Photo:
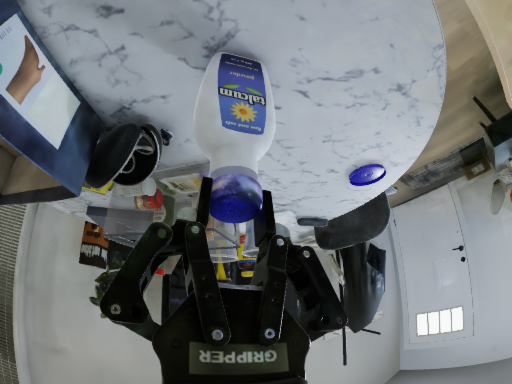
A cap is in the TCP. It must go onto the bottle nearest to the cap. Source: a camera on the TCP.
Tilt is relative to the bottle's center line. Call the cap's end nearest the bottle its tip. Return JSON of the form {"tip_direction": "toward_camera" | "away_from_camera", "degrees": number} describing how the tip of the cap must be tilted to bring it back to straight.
{"tip_direction": "toward_camera", "degrees": 14}
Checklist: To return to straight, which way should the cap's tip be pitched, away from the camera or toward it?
The tip should be pitched 14° toward the camera.
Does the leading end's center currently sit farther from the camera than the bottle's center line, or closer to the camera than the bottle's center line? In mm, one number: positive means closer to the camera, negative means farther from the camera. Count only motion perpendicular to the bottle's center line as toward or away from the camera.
-1
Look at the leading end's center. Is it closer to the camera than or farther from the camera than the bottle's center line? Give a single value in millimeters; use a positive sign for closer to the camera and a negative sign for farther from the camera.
-1
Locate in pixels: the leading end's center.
[234, 191]
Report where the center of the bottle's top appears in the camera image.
[233, 178]
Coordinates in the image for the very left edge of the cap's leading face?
[207, 191]
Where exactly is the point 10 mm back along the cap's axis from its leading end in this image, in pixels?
[234, 203]
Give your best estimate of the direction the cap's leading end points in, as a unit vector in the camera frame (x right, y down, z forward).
[-0.04, -0.78, 0.62]
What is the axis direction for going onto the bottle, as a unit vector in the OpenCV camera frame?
[-0.04, -0.91, 0.42]
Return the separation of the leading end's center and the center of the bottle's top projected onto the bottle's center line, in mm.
11
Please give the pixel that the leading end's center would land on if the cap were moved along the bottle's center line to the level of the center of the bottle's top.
[234, 179]
